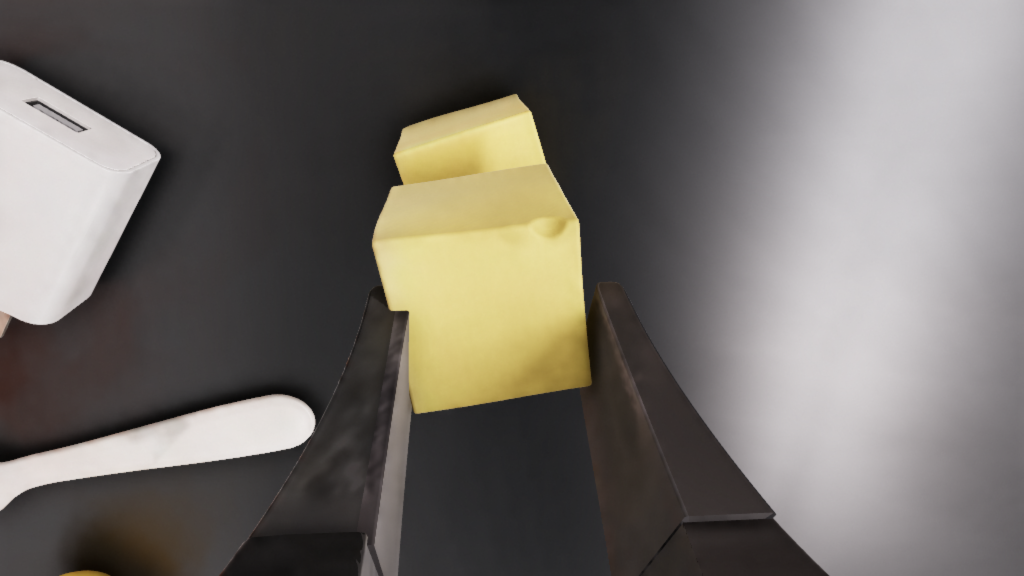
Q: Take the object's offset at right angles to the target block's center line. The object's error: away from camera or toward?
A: Away from the camera.
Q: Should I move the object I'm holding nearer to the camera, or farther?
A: I should move it nearer.
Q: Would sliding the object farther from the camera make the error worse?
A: Yes
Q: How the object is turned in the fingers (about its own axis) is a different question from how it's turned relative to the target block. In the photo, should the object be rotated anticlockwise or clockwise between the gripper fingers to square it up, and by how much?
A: It should be rotated 10° clockwise between the fingers.
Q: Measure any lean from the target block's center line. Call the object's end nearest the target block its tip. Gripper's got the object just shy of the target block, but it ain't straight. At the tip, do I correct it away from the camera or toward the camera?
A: Away
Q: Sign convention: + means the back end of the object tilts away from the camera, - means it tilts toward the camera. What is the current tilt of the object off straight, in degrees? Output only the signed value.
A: +3
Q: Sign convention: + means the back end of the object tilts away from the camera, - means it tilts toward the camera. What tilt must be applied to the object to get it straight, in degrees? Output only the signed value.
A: -3
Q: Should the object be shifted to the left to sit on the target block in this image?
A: No
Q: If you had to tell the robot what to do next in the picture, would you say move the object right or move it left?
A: I'd say move it right.
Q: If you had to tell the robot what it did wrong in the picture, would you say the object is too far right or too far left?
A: I'd say it's too far left.
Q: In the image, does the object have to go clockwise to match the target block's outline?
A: No.
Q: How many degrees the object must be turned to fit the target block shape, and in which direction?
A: 7° counterclockwise
